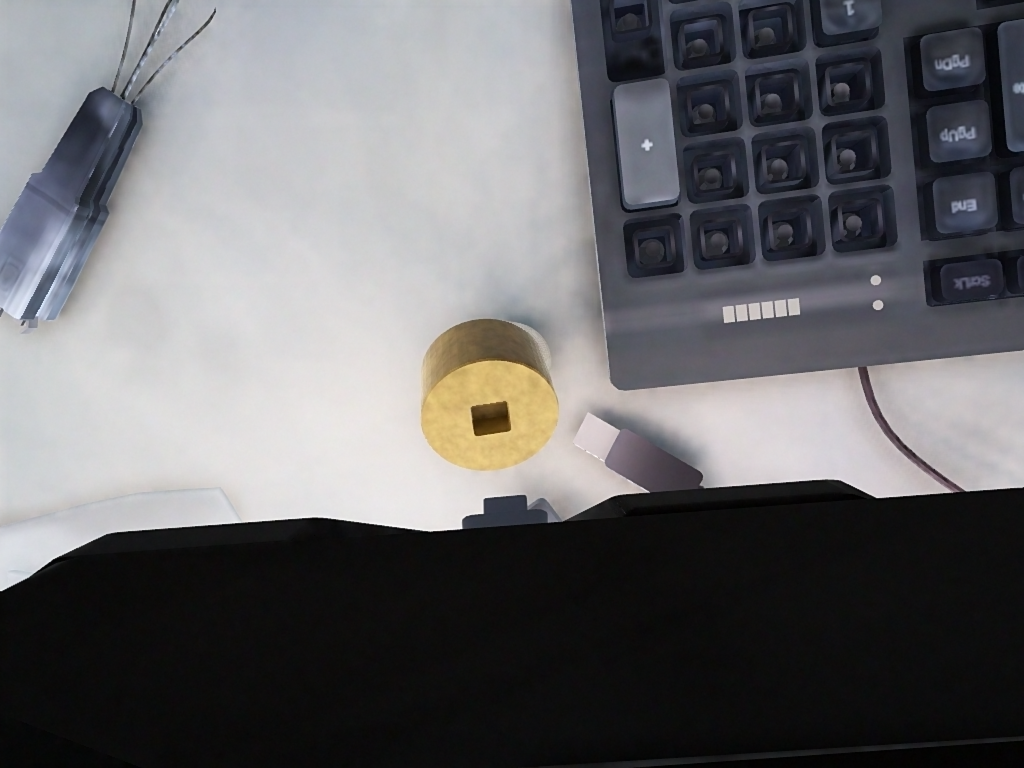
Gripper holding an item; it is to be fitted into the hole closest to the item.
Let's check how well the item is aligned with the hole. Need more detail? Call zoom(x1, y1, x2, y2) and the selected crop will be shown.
zoom(380, 320, 610, 550)
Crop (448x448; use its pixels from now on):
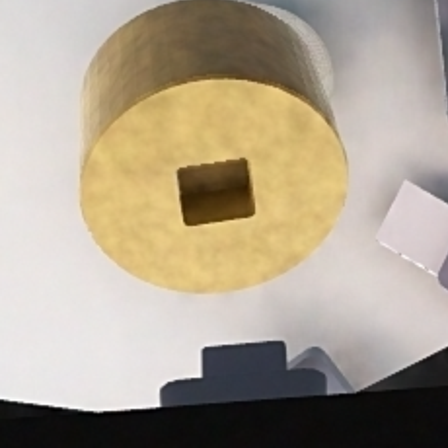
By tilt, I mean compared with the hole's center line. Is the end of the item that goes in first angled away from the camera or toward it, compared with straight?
toward
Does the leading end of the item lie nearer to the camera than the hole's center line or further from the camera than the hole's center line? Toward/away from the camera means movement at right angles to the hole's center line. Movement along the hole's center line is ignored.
nearer
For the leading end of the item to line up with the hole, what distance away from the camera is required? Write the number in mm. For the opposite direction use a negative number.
3
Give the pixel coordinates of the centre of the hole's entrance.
[216, 192]
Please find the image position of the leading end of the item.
[246, 368]
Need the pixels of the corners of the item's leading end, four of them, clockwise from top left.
[200, 346], [285, 339], [290, 388], [209, 395]
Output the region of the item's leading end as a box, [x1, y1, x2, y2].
[200, 339, 290, 395]
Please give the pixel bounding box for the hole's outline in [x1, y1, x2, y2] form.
[174, 157, 256, 227]
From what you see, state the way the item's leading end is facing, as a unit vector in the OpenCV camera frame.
[-0.05, -0.68, 0.73]
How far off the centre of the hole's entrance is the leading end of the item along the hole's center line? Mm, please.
35 mm
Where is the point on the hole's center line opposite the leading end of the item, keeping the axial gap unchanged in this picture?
[247, 392]
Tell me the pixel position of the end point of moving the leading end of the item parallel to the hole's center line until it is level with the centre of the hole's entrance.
[214, 171]
